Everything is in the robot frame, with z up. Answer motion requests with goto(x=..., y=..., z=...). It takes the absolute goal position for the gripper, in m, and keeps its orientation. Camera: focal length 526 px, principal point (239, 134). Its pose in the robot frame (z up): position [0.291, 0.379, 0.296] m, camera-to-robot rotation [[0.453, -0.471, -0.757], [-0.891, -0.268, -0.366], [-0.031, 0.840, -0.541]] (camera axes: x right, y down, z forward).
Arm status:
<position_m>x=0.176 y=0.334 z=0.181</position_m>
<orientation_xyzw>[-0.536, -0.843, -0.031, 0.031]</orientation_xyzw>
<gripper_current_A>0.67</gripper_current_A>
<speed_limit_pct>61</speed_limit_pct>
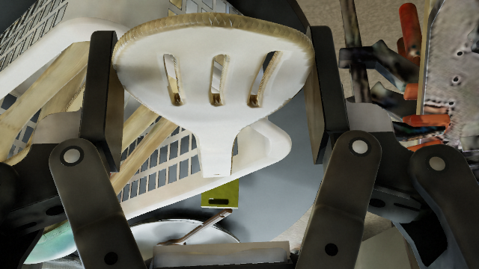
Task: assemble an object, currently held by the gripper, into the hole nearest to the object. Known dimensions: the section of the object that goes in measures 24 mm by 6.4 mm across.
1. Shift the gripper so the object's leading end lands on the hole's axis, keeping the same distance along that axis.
goto(x=0.171, y=0.334, z=0.191)
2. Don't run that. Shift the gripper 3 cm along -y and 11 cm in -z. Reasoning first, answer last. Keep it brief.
Now at x=0.176 y=0.334 z=0.181
Move by x=0.000 y=-0.030 z=-0.110
x: 0.176 + 0.000 = 0.176
y: 0.334 - 0.030 = 0.304
z: 0.181 - 0.110 = 0.071
Final answer: goto(x=0.176, y=0.304, z=0.071)
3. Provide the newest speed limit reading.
61%
